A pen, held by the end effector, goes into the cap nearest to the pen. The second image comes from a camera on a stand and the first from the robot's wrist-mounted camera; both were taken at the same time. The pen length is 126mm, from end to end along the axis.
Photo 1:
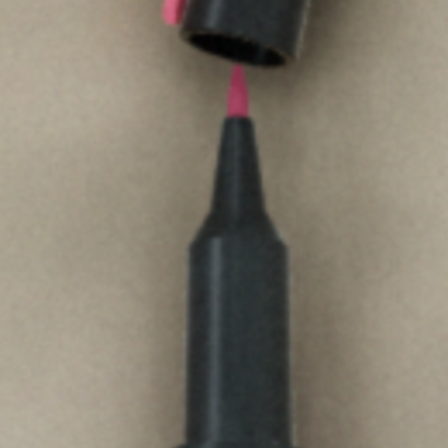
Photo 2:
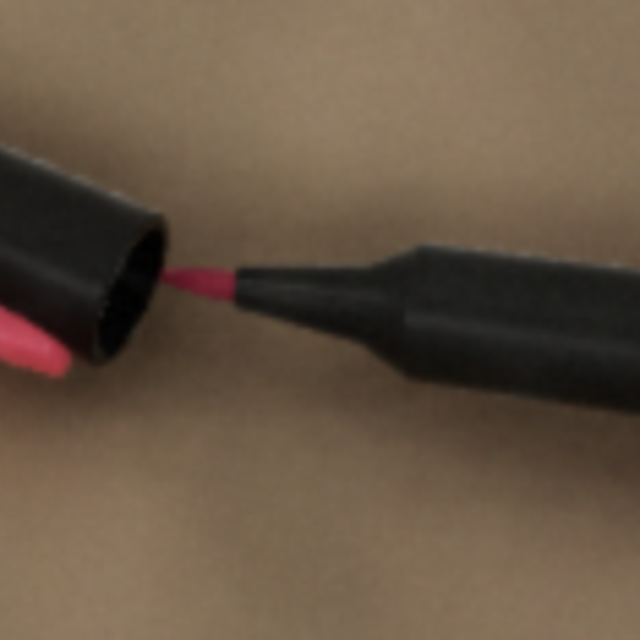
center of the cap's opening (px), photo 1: (236, 49)
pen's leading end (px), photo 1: (238, 64)
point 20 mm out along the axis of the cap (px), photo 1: (181, 282)
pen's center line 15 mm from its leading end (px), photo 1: (238, 240)
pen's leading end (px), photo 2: (159, 276)
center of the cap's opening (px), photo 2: (131, 291)
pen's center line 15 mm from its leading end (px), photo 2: (402, 309)
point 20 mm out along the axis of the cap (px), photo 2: (430, 426)
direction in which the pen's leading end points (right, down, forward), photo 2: [-0.93, -0.08, 0.36]
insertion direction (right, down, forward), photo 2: [-0.85, -0.33, 0.41]
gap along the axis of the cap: 0.2 cm
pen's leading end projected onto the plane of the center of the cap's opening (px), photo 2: (135, 265)
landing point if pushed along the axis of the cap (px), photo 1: (242, 45)

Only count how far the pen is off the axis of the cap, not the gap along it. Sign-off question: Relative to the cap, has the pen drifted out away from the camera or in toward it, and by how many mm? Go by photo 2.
In toward the camera, 1 mm

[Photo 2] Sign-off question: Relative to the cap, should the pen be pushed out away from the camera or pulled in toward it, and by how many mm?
Out away from the camera, 1 mm

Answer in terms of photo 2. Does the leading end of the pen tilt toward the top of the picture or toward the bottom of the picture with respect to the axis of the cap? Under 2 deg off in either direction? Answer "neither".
down

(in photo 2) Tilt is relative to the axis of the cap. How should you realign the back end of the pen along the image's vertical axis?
Tilt it down

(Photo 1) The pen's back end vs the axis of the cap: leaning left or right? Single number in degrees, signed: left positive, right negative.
-12.5

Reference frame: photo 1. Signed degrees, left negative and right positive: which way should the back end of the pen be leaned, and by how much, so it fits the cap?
-12.5°
